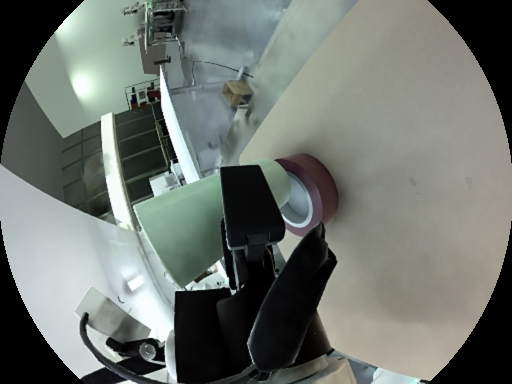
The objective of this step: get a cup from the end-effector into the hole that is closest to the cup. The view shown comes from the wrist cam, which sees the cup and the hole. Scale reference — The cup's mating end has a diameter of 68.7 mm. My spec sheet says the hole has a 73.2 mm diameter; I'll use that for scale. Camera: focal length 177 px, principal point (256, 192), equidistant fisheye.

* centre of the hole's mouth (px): (289, 200)
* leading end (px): (271, 181)
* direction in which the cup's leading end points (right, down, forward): [0.71, -0.41, 0.58]
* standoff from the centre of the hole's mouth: 17 mm
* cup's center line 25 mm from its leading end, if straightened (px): (255, 188)
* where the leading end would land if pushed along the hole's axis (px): (281, 177)
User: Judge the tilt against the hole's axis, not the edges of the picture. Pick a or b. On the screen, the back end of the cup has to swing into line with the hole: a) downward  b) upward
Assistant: b
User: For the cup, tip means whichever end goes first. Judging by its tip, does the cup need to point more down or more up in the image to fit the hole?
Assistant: down
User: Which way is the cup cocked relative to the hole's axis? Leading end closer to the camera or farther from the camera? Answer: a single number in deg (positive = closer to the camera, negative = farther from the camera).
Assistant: -8
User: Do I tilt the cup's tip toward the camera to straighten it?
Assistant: Yes.
